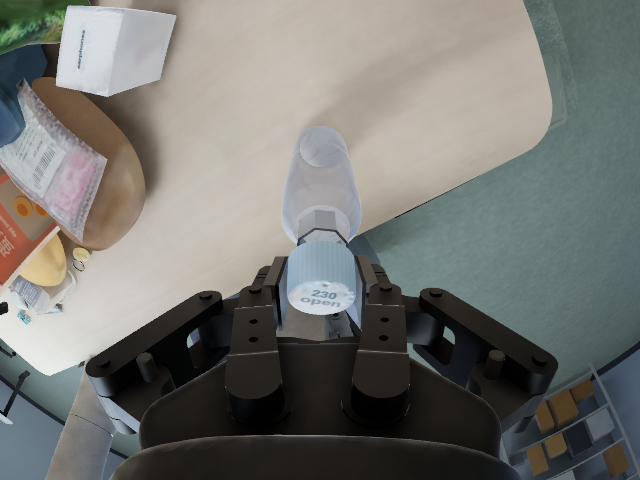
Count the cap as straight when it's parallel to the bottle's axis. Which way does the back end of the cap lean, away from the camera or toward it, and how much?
Away from the camera, 13 degrees.

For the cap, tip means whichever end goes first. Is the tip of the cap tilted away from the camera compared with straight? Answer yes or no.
no

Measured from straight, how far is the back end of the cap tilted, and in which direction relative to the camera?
13°, away from the camera

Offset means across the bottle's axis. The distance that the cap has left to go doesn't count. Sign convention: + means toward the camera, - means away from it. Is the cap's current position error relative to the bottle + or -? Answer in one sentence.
The error is -.

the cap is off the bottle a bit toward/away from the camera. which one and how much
away, 2.5 mm
